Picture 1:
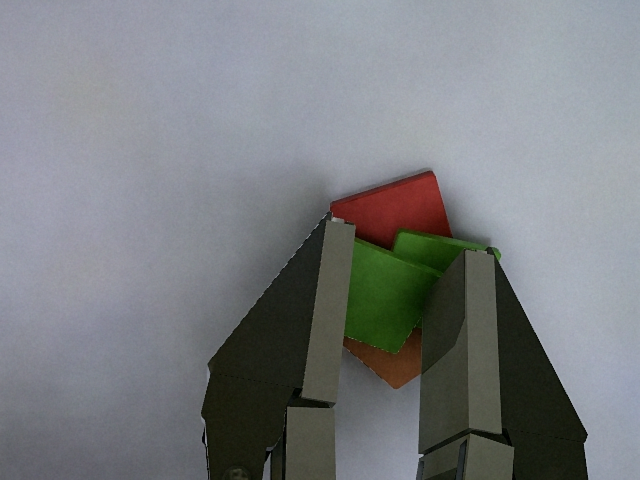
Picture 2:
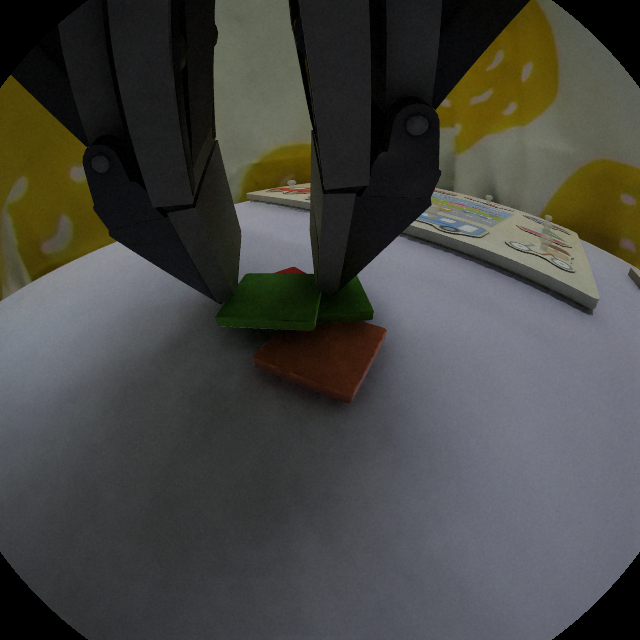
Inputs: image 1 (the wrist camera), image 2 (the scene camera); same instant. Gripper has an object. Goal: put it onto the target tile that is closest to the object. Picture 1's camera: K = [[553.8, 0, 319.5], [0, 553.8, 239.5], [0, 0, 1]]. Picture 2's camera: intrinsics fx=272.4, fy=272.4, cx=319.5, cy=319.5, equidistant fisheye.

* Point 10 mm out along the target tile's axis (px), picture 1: (441, 311)
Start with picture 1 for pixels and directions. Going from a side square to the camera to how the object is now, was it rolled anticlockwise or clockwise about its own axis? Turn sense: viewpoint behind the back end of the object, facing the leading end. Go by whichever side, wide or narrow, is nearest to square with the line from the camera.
Clockwise
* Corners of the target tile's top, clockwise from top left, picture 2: (281, 275), (355, 271), (375, 311), (278, 317)
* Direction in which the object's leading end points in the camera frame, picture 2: [0.02, 0.82, 0.58]
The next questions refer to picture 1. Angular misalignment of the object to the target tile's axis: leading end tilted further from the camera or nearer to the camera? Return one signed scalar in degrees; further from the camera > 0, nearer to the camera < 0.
0.0
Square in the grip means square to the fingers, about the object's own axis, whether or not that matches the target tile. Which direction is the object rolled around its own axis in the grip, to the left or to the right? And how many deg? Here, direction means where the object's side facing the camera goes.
11.4° right
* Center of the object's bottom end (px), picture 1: (373, 294)
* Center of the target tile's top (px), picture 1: (434, 287)
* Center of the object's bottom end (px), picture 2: (274, 302)
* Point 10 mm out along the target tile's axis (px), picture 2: (322, 260)
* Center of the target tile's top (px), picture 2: (322, 290)
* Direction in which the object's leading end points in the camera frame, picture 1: [0.02, -0.48, 0.88]
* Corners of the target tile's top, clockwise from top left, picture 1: (399, 231), (503, 253), (465, 337), (369, 318)
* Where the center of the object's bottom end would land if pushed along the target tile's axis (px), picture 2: (274, 302)
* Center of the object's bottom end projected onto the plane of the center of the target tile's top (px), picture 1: (373, 293)
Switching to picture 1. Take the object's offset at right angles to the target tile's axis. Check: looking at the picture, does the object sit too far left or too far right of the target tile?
Too far left
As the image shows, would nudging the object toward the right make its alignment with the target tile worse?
No
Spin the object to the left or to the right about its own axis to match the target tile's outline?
Left
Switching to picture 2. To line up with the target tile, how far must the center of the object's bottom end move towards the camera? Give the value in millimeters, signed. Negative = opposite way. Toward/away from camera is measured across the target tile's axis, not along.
-5.2
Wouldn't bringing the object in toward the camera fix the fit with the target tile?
No
